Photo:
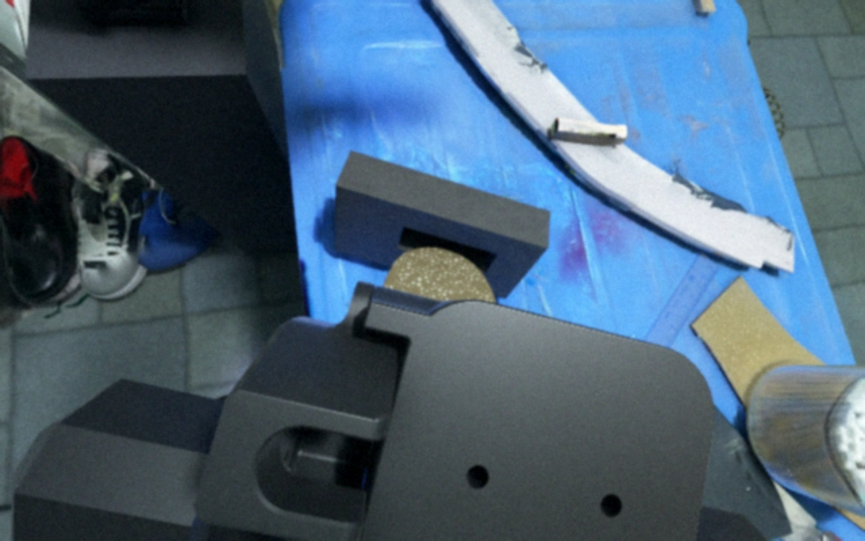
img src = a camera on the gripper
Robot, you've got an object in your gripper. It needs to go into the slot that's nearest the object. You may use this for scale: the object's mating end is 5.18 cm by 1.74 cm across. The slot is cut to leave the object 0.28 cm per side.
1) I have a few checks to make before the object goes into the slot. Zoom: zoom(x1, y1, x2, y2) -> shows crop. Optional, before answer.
zoom(340, 120, 540, 320)
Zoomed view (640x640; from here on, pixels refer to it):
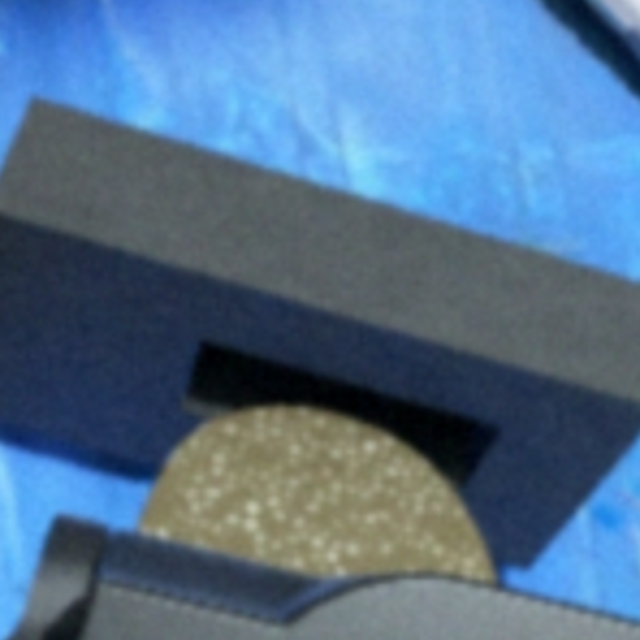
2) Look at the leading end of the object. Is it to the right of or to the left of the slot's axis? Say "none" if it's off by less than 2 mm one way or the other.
none
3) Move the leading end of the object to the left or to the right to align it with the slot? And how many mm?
right, 0.1 mm
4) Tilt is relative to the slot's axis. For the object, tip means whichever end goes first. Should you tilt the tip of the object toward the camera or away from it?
toward
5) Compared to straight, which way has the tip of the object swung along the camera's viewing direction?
Away from the camera
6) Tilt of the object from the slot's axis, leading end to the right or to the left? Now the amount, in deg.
0°
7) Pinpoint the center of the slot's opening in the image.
(336, 419)
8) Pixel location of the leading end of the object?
(331, 440)
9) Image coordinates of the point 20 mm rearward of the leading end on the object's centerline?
(313, 527)
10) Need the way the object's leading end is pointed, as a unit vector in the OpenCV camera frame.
[0.17, -0.78, 0.60]
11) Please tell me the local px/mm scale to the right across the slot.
5.4
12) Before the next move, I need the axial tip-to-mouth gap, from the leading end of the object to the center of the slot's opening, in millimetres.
3.9 mm
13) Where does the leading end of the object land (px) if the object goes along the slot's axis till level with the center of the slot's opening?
(334, 423)
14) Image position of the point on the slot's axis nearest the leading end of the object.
(332, 435)
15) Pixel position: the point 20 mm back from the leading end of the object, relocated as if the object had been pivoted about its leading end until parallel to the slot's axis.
(312, 530)
